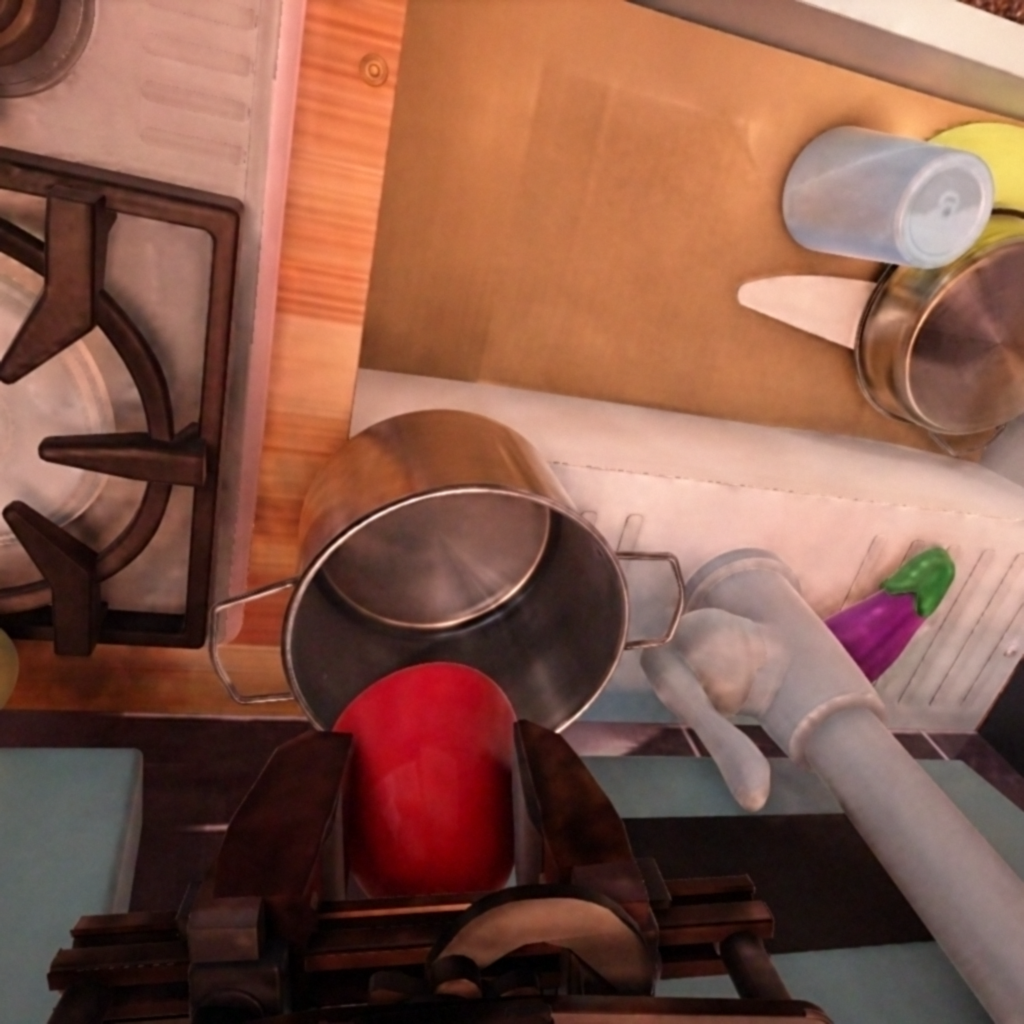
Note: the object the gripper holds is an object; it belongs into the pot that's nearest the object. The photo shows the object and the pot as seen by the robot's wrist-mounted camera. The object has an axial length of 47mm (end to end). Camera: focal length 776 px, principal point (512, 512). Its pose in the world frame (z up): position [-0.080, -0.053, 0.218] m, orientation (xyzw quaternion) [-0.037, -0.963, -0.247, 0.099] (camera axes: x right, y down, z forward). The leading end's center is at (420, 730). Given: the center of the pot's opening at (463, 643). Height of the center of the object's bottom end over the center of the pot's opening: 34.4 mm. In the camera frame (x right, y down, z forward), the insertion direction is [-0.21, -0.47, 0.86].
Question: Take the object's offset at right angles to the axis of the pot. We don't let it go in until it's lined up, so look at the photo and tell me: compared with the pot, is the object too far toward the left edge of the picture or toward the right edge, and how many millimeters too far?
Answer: Toward the left edge, 14.2 mm
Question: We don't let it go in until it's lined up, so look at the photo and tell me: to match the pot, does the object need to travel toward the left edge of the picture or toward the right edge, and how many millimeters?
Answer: Toward the right edge, 14.2 mm
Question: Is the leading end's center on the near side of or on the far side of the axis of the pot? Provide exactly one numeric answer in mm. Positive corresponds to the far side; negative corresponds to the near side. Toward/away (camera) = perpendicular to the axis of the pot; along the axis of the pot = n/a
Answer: -6.6
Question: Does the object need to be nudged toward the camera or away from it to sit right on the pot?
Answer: Away from it
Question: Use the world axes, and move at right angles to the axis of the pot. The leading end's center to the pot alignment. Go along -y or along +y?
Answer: +y
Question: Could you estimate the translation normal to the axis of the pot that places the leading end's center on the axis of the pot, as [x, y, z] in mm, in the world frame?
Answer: [-14.7, 5.3, 0.0]
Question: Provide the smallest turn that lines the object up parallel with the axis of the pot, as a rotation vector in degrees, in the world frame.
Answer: [1, -1, 0]
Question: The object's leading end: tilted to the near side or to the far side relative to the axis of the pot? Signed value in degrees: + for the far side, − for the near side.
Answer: -1
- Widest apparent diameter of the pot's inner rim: 338 px
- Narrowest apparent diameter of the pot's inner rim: 266 px
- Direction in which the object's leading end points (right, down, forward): [-0.20, -0.48, 0.85]
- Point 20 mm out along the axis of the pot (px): (476, 694)
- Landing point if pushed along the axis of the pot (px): (406, 636)
